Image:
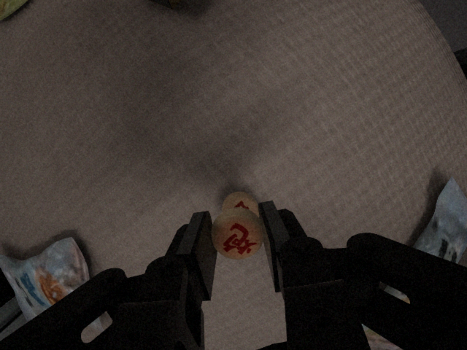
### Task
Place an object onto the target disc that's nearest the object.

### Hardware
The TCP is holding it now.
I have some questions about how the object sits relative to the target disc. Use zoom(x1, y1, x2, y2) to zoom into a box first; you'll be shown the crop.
zoom(170, 140, 290, 260)
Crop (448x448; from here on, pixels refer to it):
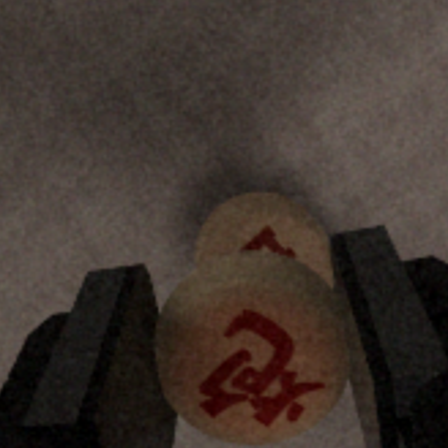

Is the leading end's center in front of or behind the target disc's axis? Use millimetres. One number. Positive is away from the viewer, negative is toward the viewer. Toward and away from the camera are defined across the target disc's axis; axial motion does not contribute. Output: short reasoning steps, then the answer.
Leading end at (252, 329), target disc at (266, 279)
Gap along the axis ≈ 35.6 mm
Pushed straight on, it lands at (252, 253)
Its miss has a component of 26.5 px toward the viewer
Scale that way ≈ 5.55 px/mm
Offset = 26.5 / 5.55 = 4.8 mm
So: -4.8

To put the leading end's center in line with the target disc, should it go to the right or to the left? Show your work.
Leading end at (252, 329), target disc at (266, 279)
Gap along the axis ≈ 35.6 mm
Pushed straight on, it lands at (252, 253)
Its miss has a component of 12.7 px to the left
Scale that way ≈ 5.88 px/mm
Offset = 12.7 / 5.88 = 2.2 mm
So: right

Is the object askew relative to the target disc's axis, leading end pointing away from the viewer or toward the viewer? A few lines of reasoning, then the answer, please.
Leading end at (252, 329)
10 mm back along its center line: (253, 367)
If it were straight, that would be at (252, 360)
The difference has a component of 6.8 px away from the viewer
At about 7.58 px/mm, that's 6.8 / 7.58 = 0.9 mm
Its tail end leans asin(0.9 / 10) = 5° that way, so its leading end points toward the viewer
So: toward

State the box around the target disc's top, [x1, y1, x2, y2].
[198, 214, 333, 341]

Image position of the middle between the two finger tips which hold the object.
(250, 343)

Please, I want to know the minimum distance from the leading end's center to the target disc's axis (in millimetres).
5.2 mm
